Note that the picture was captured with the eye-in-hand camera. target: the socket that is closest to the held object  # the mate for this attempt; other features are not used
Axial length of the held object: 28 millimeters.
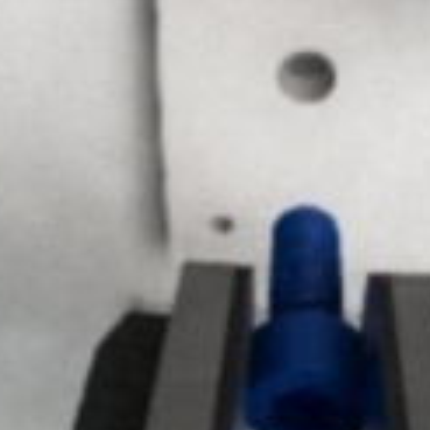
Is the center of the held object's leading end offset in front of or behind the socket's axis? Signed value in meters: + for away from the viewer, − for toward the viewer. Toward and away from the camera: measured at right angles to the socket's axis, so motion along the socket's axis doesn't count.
+0.0050
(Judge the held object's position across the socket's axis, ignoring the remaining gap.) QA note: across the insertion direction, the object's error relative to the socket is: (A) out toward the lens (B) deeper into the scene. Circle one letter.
B
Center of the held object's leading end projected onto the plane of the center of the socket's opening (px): (307, 106)
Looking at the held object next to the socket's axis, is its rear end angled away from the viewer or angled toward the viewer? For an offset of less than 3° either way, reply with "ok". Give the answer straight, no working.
ok
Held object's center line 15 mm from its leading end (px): (306, 318)
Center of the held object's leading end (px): (306, 232)
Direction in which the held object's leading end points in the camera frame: [-0.03, -0.52, 0.85]
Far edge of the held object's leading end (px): (305, 258)
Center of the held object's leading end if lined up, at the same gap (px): (303, 199)
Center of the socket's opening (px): (305, 78)
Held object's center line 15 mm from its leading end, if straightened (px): (305, 319)
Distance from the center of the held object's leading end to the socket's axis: 0.0050 m
